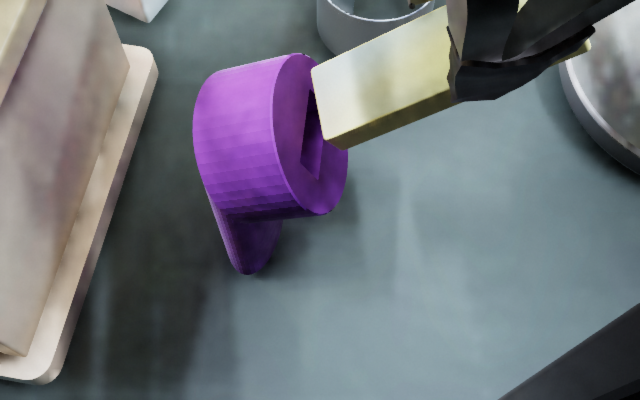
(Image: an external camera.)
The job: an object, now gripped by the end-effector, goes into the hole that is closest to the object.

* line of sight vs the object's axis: 69°

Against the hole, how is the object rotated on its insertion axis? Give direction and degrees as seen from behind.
Anticlockwise 10°

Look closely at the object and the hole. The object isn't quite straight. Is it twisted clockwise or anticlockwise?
anticlockwise
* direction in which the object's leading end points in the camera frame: [-0.85, 0.32, 0.41]

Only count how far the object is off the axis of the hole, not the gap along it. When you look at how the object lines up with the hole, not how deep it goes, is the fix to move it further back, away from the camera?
Yes

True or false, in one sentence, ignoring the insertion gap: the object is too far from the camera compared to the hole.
False, it is not too far from the camera.

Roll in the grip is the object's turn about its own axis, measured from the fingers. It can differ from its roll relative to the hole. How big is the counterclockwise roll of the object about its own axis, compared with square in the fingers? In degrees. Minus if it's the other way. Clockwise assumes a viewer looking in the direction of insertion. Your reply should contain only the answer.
5

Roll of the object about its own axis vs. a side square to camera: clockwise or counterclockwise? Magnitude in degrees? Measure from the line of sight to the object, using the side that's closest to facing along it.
31° clockwise
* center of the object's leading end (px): (324, 110)

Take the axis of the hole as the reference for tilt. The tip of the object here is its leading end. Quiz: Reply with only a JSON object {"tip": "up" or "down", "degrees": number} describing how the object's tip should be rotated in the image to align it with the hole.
{"tip": "up", "degrees": 12}
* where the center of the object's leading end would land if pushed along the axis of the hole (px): (304, 114)
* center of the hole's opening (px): (314, 134)

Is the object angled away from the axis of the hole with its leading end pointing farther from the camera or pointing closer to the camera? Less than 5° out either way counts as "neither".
neither

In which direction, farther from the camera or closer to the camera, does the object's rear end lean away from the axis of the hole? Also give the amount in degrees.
3° farther
